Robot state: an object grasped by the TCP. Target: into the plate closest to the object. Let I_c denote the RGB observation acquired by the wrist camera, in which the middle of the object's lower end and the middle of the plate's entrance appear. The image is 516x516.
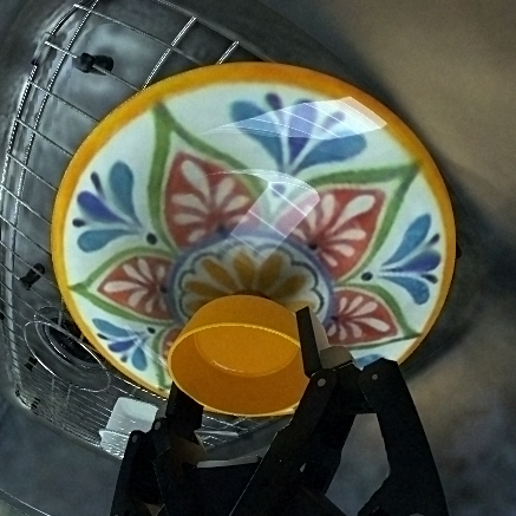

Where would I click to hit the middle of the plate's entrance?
(247, 323)

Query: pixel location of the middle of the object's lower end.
(246, 340)

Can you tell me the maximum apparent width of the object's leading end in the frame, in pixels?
113 px

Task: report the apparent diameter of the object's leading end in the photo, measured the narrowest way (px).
81 px

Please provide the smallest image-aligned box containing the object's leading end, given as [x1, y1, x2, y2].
[190, 293, 303, 374]

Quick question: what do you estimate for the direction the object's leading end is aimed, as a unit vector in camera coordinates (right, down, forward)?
[0.04, -0.49, 0.87]

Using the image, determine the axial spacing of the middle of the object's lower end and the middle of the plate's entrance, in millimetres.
14 mm

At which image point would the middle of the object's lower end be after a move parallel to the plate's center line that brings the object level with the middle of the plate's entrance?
(247, 322)

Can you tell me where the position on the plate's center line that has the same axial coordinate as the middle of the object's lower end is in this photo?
(245, 340)

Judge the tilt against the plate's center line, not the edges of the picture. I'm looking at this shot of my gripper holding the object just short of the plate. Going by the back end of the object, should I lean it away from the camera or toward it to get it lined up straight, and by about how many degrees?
Away from the camera, 3°

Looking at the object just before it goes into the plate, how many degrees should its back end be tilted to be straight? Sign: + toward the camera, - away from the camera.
-3°

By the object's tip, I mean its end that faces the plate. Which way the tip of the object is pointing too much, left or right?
It points too much to the right.

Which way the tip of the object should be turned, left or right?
It should be turned to the left.
